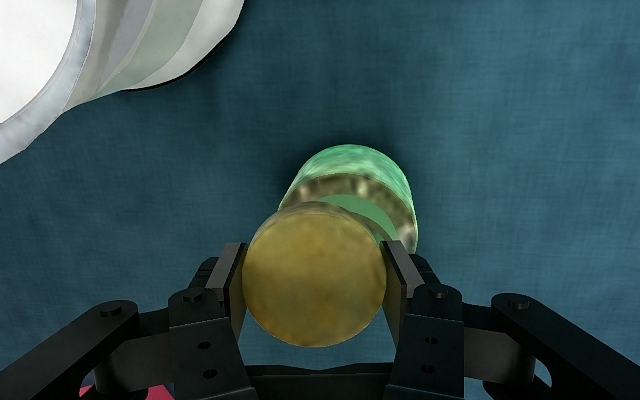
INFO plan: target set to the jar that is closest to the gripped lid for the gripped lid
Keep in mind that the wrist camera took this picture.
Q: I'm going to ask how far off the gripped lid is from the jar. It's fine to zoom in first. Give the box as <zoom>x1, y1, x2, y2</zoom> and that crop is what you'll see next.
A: <zoom>210, 120, 480, 390</zoom>
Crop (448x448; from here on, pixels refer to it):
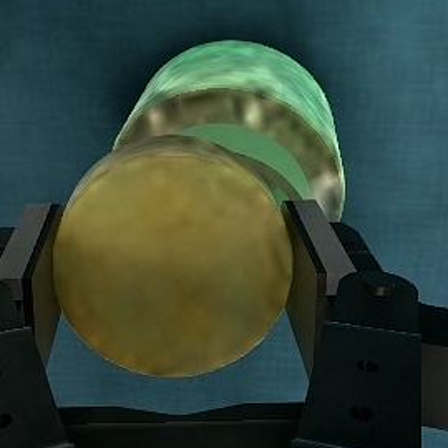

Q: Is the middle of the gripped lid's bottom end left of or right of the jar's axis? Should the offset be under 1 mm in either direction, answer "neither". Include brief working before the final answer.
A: Leading end at (172,242), jar at (216,233)
Gap along the axis ≈ 9.0 mm
Pushed straight on, it lands at (178,219)
Its miss has a component of 40.5 px left
Scale that way ≈ 4.49 px/mm
Offset = 40.5 / 4.49 = 9.0 mm
Answer: left

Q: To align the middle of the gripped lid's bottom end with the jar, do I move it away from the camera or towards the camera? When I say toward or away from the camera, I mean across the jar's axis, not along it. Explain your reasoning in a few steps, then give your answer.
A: Leading end at (172,242), jar at (216,233)
Gap along the axis ≈ 9.0 mm
Pushed straight on, it lands at (178,219)
Its miss has a component of 5.8 px towards the camera
Scale that way ≈ 3.74 px/mm
Offset = 5.8 / 3.74 = 1.6 mm
Answer: away

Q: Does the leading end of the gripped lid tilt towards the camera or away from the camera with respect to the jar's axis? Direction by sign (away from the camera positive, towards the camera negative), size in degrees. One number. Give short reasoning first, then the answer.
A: If it were straight, the gripped lid would be seen about 36° from end-on
It's seen about 22° from end-on
Its rear end leans 36 - 22 = 14° towards the camera, so its leading end points away from the camera
Answer: +14

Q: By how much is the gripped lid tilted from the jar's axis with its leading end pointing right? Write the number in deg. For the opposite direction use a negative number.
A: -7

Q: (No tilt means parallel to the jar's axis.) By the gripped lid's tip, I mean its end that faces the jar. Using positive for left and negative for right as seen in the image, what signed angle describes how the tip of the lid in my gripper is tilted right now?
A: 7°

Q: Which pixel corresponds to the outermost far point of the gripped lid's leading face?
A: (154,341)

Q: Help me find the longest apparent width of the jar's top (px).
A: 189 px

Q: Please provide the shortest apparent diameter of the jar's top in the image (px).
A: 157 px

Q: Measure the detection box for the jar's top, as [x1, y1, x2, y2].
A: [124, 149, 312, 309]

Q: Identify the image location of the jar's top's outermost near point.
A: (235,151)

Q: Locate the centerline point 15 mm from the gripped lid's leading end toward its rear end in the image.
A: (172,271)

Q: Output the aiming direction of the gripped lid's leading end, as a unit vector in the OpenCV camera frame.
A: [-0.02, -0.24, 0.97]

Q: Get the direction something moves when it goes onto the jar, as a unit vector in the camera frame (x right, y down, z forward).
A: [0.14, -0.44, 0.89]

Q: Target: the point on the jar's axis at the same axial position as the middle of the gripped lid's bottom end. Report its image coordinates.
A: (212,257)
